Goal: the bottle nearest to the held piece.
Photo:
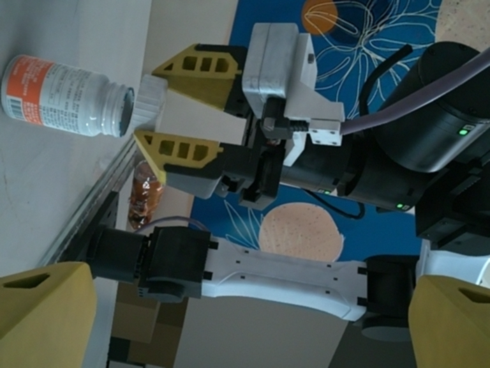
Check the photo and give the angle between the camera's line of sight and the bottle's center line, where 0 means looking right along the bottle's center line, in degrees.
79°

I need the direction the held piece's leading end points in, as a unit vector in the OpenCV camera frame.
[-0.97, -0.23, -0.13]

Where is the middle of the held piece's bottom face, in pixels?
x=139, y=104

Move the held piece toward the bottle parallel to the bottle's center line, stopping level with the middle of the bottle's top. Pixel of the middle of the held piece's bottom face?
x=129, y=101

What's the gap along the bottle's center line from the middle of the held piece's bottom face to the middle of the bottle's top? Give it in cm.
0.69 cm

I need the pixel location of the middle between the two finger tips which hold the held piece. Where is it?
x=138, y=104

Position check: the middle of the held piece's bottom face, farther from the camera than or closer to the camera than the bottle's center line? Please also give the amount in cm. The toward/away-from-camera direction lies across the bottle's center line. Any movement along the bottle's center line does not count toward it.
Unclear from this view: probably between 0.70 cm closer and 0.70 cm farther. I'd look again from closer, or from another side.

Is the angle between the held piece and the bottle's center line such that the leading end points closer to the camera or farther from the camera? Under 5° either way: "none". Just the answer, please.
none

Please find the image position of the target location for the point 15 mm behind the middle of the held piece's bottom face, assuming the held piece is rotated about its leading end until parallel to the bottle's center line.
x=160, y=109

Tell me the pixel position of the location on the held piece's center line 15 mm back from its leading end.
x=161, y=109

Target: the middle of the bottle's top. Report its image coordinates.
x=127, y=112

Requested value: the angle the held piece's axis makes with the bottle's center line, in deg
3°
